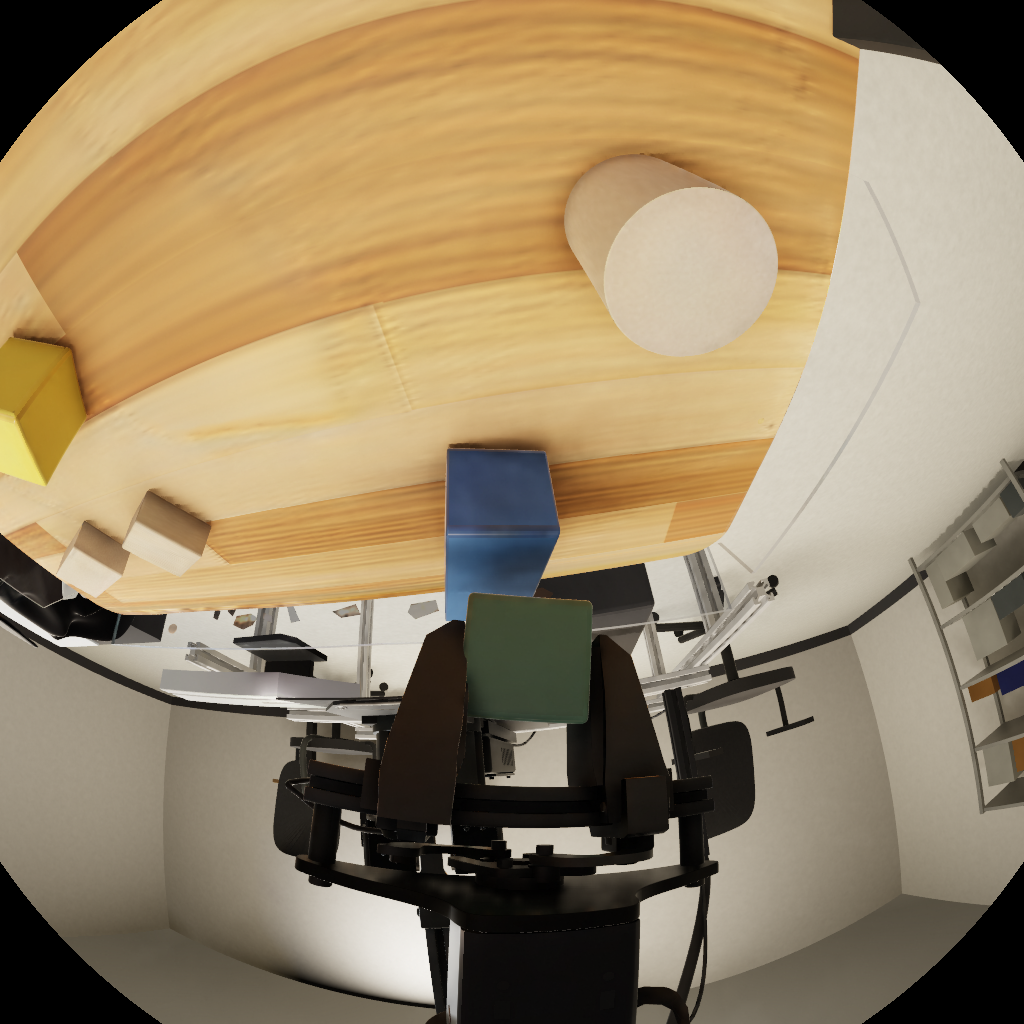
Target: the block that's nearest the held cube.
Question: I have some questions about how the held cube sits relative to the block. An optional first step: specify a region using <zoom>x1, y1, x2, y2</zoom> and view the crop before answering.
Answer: <zoom>410, 410, 810, 810</zoom>
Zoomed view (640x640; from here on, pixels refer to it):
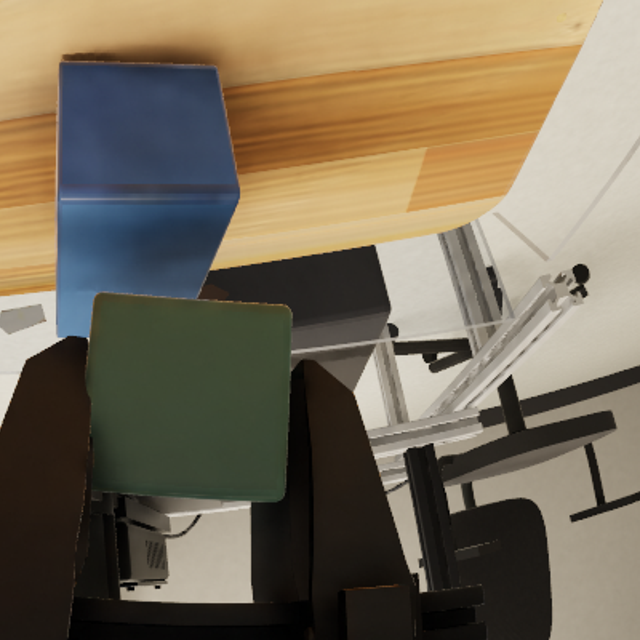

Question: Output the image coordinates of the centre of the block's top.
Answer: (132, 283)

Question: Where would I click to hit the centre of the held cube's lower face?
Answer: (188, 316)

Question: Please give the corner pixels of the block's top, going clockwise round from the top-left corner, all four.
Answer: (56, 197), (243, 197), (182, 337), (55, 340)

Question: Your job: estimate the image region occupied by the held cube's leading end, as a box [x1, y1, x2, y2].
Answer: [93, 288, 294, 337]

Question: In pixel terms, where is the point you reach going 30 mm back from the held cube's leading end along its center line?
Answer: (176, 493)

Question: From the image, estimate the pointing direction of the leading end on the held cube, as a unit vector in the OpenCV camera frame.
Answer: [0.08, -0.90, 0.42]

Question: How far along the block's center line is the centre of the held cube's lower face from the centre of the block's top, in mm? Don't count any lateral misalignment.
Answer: 11.9 mm

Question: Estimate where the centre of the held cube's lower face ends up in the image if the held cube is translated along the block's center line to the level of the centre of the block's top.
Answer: (181, 255)

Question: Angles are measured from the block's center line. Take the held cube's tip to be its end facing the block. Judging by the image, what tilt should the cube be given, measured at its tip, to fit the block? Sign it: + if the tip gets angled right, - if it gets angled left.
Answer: -9.6°

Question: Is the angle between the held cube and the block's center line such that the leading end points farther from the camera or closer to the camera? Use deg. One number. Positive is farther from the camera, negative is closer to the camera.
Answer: -10.3

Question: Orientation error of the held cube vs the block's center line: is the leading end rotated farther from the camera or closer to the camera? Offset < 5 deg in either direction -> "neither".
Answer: closer

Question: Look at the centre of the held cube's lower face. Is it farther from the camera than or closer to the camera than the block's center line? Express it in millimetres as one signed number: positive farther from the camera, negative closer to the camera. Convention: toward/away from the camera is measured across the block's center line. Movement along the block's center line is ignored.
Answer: -9.6

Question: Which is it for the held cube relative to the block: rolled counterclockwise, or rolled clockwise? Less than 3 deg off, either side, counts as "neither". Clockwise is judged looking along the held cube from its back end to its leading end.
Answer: counterclockwise

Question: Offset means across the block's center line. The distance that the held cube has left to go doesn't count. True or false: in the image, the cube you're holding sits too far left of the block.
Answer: False

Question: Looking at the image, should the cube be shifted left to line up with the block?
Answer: Yes

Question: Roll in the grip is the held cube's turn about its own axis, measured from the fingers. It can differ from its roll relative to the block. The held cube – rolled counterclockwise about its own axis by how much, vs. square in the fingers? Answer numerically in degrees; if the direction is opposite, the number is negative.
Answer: 7.2
